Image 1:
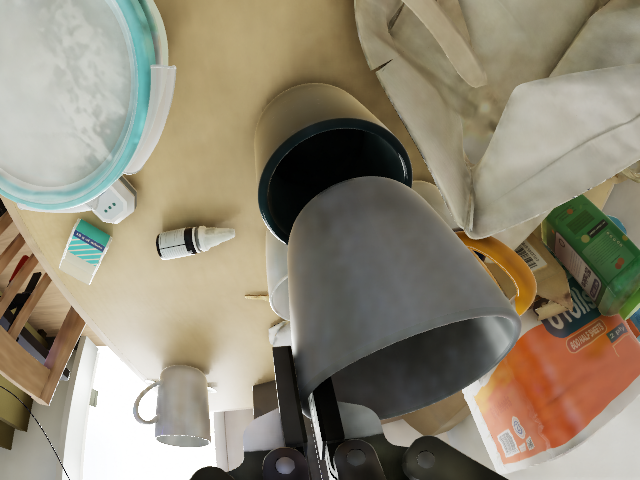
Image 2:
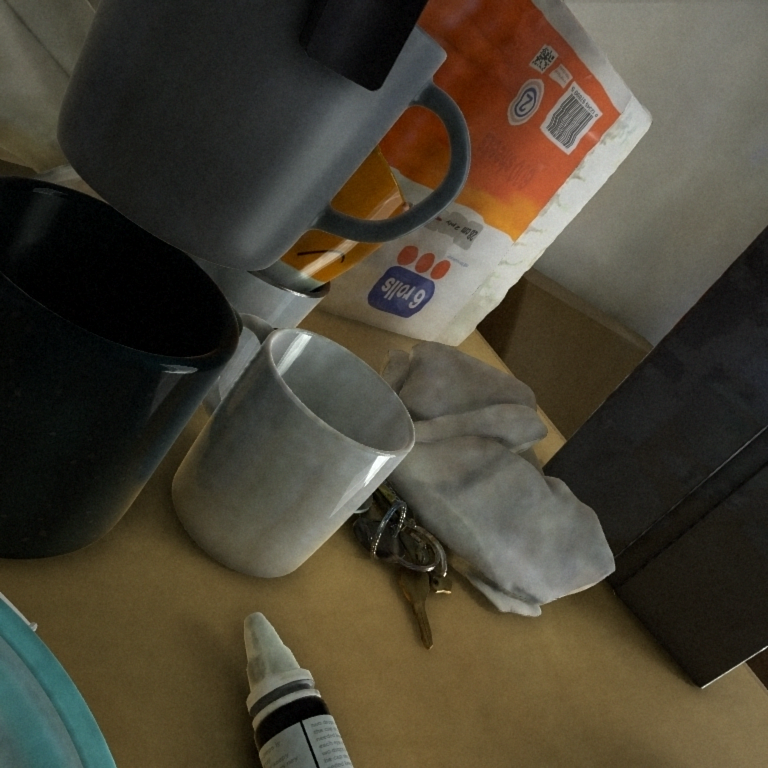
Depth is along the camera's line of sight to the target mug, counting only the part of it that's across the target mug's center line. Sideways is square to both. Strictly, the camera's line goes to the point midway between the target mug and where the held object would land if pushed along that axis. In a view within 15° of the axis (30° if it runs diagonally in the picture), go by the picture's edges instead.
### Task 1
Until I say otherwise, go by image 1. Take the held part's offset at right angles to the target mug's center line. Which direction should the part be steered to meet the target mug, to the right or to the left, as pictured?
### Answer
It should be steered to the left.
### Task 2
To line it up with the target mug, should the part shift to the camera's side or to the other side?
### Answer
the camera's side
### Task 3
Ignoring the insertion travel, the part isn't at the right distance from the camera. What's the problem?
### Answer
It's too far from the camera.
